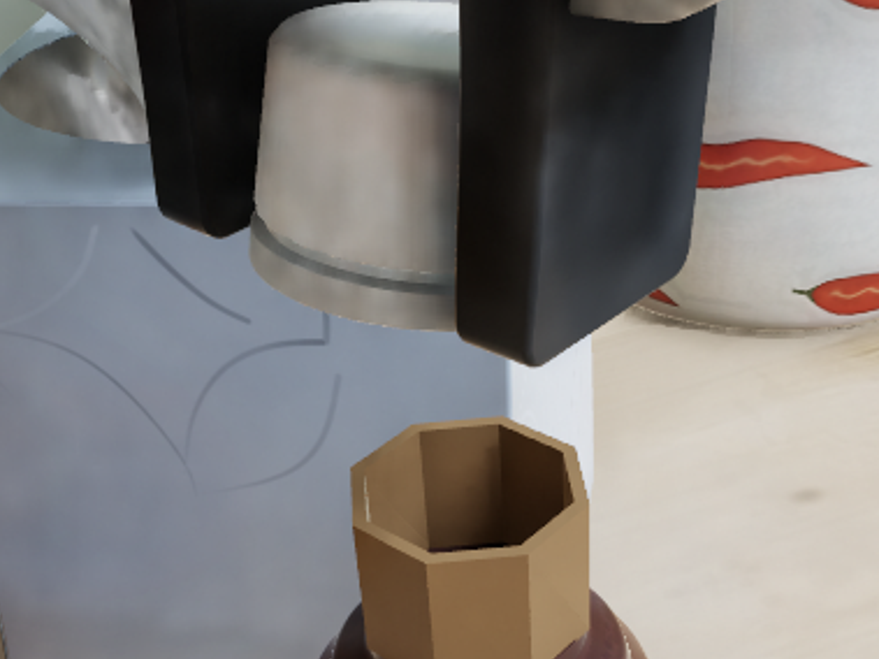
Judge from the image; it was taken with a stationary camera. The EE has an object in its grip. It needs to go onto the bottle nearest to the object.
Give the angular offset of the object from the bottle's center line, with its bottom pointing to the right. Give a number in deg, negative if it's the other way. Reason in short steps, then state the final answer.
Bottom at (424, 264)
10 mm back along its center line: (433, 149)
If it were straight, that would be at (415, 155)
The difference has a component of 18.3 px to the right
At about 12.15 px/mm, that's 18.3 / 12.15 = 1.5 mm
Its top leans asin(1.5 / 10) = 9° that way, so its bottom points to the left
Final answer: -9
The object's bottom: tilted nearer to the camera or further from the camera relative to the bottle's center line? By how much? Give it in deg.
8 degrees nearer
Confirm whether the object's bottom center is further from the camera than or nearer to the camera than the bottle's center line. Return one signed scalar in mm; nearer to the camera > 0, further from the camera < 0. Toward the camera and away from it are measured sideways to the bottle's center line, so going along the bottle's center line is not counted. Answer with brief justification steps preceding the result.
Bottom at (424, 264), bottle at (466, 485)
Gap along the axis ≈ 26.6 mm
Pushed straight on, it lands at (442, 507)
Its miss has a component of 20.1 px nearer to the camera
Scale that way ≈ 6.2 px/mm
Offset = 20.1 / 6.2 = 3.2 mm
Final answer: 3.2
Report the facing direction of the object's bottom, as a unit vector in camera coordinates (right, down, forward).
[-0.07, 0.87, 0.50]
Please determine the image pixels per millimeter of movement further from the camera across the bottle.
6.1
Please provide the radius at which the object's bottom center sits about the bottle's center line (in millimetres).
4.1
